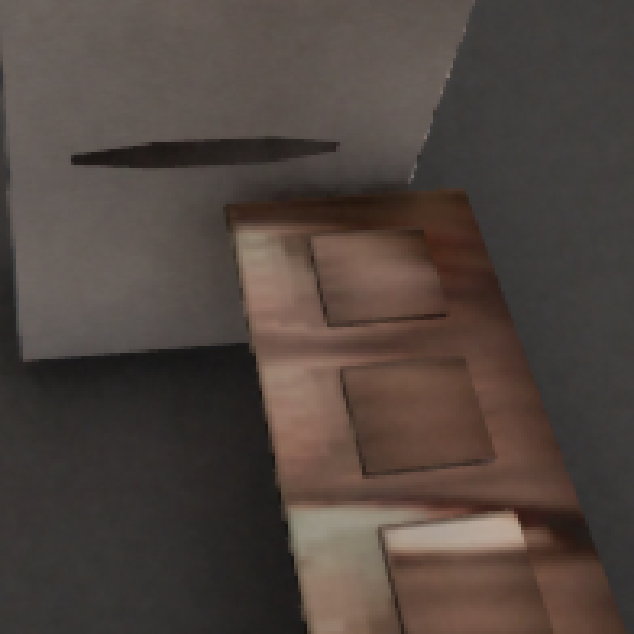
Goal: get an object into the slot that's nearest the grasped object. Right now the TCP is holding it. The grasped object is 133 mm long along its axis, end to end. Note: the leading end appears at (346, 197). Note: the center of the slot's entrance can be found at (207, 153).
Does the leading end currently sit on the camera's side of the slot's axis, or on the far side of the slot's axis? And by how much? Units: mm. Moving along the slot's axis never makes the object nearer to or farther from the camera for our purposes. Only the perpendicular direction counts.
Far side, 11.2 mm
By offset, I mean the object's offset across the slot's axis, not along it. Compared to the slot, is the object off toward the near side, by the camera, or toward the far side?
Toward the far side, 11.2 mm.
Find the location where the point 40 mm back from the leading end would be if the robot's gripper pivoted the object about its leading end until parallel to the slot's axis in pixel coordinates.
(443, 551)
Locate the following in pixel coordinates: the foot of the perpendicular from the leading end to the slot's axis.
(209, 165)
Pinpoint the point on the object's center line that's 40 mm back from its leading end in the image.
(445, 554)
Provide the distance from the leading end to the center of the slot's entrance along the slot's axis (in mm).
1.7 mm
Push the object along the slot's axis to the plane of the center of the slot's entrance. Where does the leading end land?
(342, 185)
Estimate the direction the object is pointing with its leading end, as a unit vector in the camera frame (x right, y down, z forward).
[-0.16, -0.76, 0.63]
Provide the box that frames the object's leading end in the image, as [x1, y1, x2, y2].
[223, 186, 464, 209]
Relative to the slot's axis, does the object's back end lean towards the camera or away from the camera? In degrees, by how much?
Away, 1.3°
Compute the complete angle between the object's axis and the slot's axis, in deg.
1.3°
